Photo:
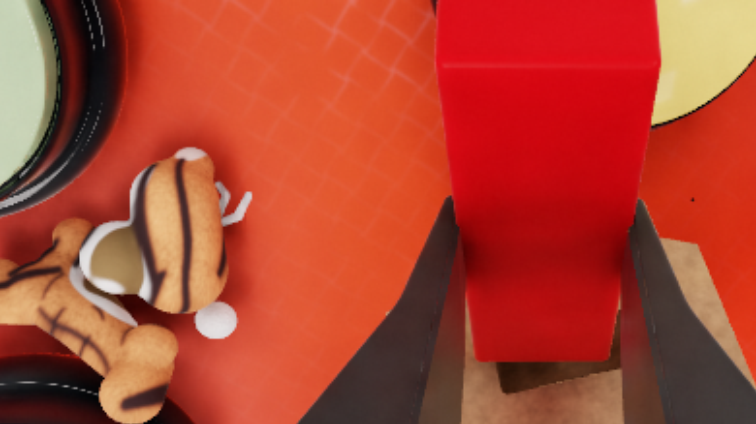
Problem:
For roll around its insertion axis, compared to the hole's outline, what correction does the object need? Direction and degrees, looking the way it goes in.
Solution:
Counterclockwise 12°

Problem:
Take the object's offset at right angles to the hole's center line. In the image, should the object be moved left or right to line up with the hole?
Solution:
Right

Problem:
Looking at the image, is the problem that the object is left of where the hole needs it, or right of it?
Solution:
It's left of it.

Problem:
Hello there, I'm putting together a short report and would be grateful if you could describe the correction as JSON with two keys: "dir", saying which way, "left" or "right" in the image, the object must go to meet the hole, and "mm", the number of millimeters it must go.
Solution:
{"dir": "right", "mm": 4}

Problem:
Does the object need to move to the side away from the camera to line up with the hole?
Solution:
No

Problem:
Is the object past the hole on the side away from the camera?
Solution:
Yes

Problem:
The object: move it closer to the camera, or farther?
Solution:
Closer

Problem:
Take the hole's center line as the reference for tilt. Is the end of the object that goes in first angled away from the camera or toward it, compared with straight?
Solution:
away

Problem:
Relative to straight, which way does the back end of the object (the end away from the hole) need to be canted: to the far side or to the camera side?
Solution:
Far side

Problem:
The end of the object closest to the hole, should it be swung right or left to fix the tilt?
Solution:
It should be swung right.
